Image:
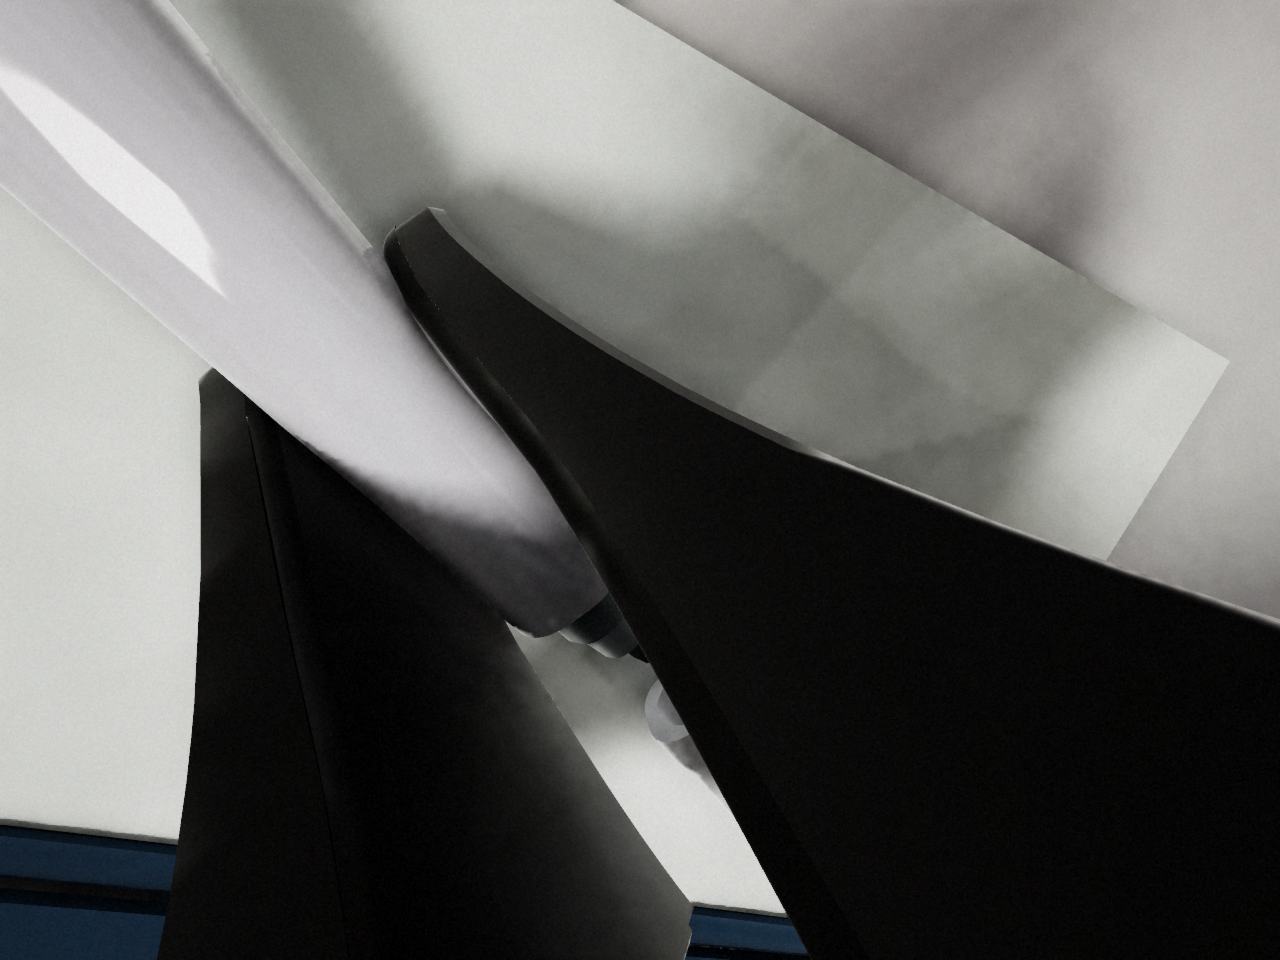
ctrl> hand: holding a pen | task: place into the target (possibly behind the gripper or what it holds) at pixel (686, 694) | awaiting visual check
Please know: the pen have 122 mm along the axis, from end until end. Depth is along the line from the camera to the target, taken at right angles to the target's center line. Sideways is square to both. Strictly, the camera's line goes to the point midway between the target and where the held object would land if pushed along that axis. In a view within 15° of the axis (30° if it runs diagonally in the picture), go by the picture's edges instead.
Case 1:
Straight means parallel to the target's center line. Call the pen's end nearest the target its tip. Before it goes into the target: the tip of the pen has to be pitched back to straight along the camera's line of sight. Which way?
Toward the lens
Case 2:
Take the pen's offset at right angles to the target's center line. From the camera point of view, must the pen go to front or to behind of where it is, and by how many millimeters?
To behind, 6.5 mm
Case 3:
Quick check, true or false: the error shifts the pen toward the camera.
True
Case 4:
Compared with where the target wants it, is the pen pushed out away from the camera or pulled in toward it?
Pulled in
